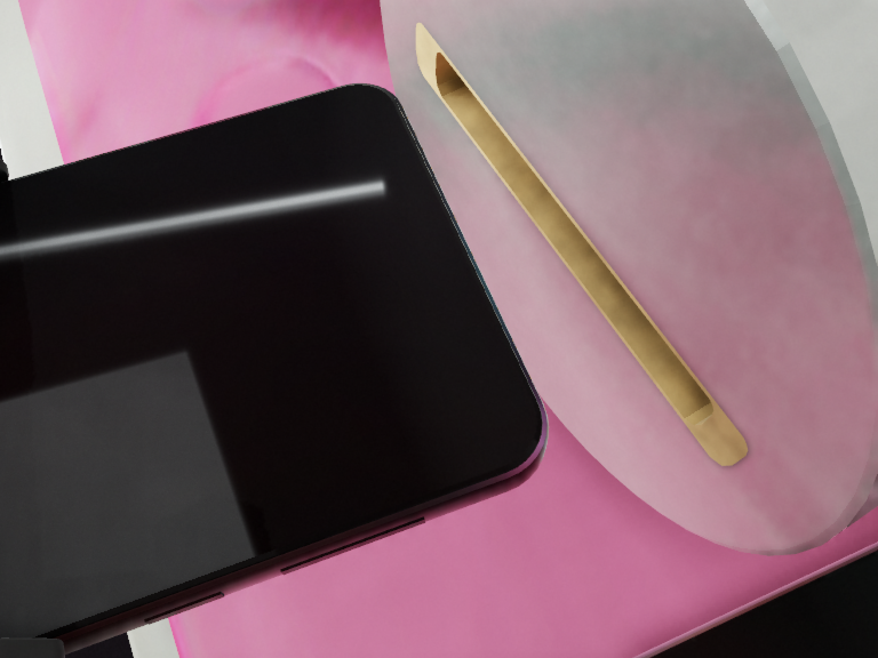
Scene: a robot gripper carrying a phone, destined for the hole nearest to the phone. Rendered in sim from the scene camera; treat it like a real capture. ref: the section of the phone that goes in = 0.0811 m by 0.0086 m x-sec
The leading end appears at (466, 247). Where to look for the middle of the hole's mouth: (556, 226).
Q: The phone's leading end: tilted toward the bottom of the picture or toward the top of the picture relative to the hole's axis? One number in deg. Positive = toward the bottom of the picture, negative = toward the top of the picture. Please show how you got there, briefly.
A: Leading end at (466, 247)
50 mm back along its center line: (166, 342)
If it were straight, that would be at (182, 392)
The difference has a component of 54.1 px toward the top of the picture
At about 6.58 px/mm, that's 54.1 / 6.58 = 8.2 mm
Its back end leans asin(8.2 / 50) = 9° that way, so its leading end points toward the bottom of the picture
=> 9
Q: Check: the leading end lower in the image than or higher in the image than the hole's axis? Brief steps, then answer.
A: Leading end at (466, 247), hole at (556, 226)
Gap along the axis ≈ 18.6 mm
Pushed straight in, it lands at (559, 199)
Its miss has a component of 22.5 px toward the top of the picture
Scale that way ≈ 5.76 px/mm
Offset = 22.5 / 5.76 = 3.9 mm
=> higher
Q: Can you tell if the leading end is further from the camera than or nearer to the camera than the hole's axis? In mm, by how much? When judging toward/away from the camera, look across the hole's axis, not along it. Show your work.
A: Leading end at (466, 247), hole at (556, 226)
Gap along the axis ≈ 18.6 mm
Pushed straight in, it lands at (559, 199)
Its miss has a component of 14.7 px nearer to the camera
Scale that way ≈ 2.47 px/mm
Offset = 14.7 / 2.47 = 6.0 mm
=> 6.0 mm nearer
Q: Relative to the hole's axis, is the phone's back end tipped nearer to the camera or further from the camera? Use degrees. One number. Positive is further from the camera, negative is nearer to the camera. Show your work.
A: If it were straight, the phone would be seen about 72° from end-on
It's seen about 79° from end-on
Its back end leans 79 - 72 = 7° further from the camera, so its leading end points nearer to the camera
=> 7
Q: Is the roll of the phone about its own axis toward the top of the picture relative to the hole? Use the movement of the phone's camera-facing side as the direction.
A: yes
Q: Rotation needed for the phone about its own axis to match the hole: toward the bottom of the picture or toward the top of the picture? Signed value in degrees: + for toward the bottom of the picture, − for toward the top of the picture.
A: 7
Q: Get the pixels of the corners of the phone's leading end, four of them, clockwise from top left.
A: (396, 83), (559, 430), (554, 450), (399, 115)
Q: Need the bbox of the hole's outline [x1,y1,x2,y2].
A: [435, 46, 717, 431]
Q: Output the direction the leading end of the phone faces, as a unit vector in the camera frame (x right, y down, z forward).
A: [0.94, -0.31, 0.13]
